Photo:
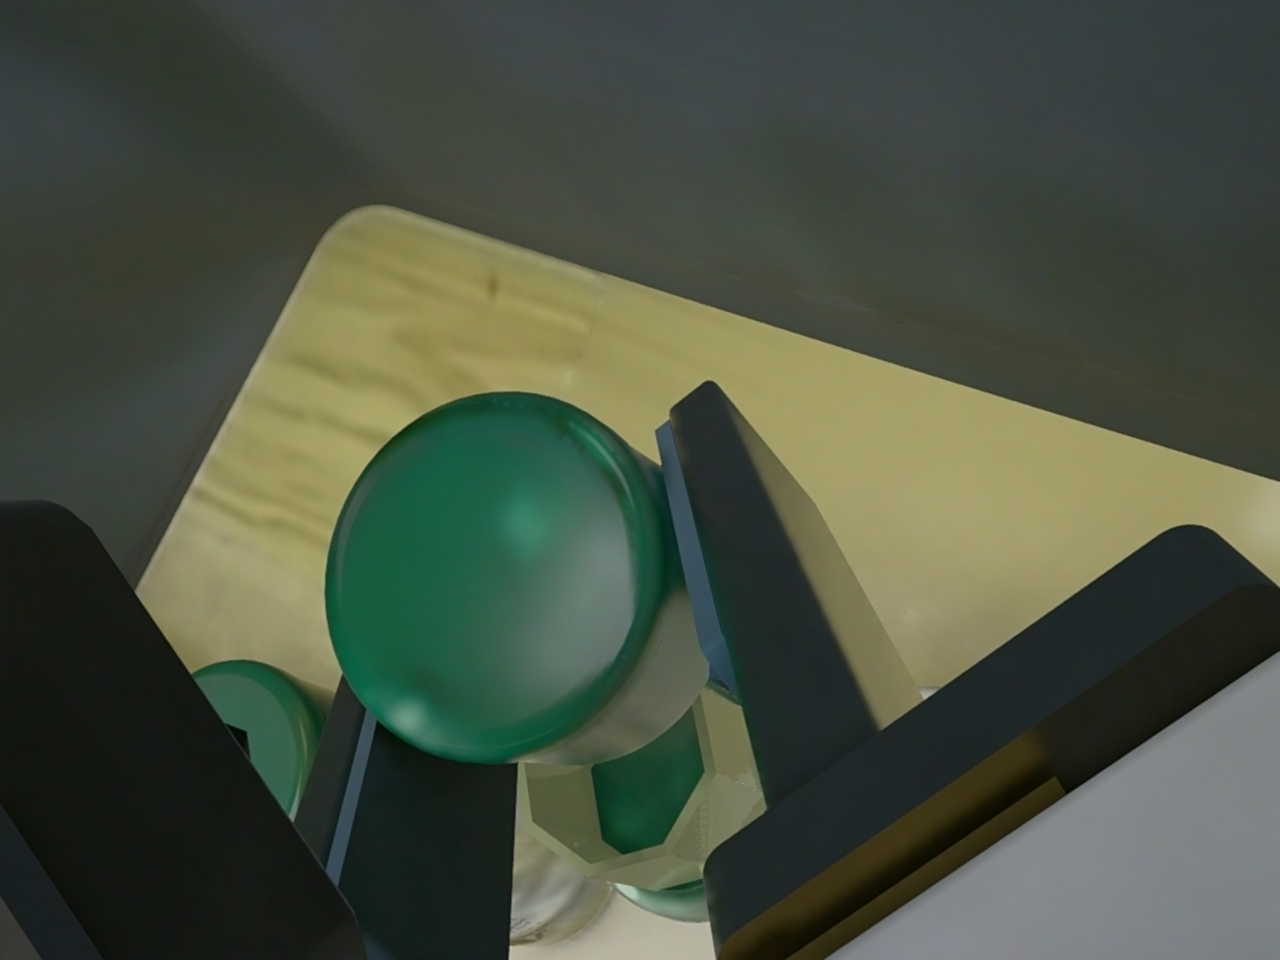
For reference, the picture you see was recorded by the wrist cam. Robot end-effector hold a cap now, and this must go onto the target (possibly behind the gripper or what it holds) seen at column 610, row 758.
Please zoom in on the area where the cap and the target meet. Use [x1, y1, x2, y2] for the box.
[350, 300, 1010, 960]
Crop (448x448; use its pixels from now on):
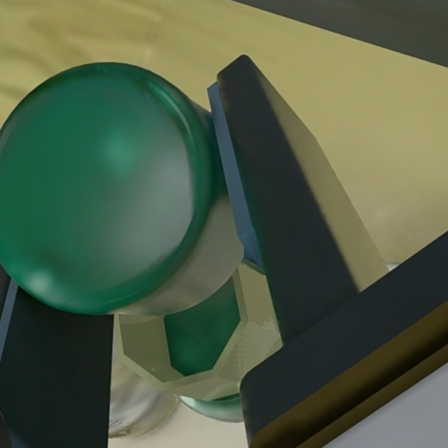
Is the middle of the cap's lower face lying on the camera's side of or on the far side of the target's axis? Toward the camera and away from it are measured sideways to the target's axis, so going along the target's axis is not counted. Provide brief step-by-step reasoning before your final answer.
Leading end at (154, 205), target at (176, 311)
Gap along the axis ≈ 29.2 mm
Pushed straight on, it lands at (228, 246)
Its miss has a component of 21.0 px towards the camera
Scale that way ≈ 4.83 px/mm
Offset = 21.0 / 4.83 = 4.3 mm
Final answer: camera's side
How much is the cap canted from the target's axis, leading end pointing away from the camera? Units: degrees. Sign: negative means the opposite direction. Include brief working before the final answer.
If it were straight, the cap would be seen about 32° from end-on
It's seen about 25° from end-on
Its back end leans 32 - 25 = 7° towards the camera, so its leading end points away from the camera
Final answer: +7
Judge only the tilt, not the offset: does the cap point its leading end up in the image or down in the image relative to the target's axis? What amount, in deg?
up, 5 deg
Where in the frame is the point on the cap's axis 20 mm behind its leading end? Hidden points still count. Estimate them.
(98, 185)
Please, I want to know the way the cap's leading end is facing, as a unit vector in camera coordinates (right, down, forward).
[0.35, 0.21, 0.91]
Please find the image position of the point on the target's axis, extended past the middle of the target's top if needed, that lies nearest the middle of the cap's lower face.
(94, 280)
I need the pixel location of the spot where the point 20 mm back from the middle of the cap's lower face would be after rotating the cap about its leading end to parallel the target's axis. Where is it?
(88, 168)
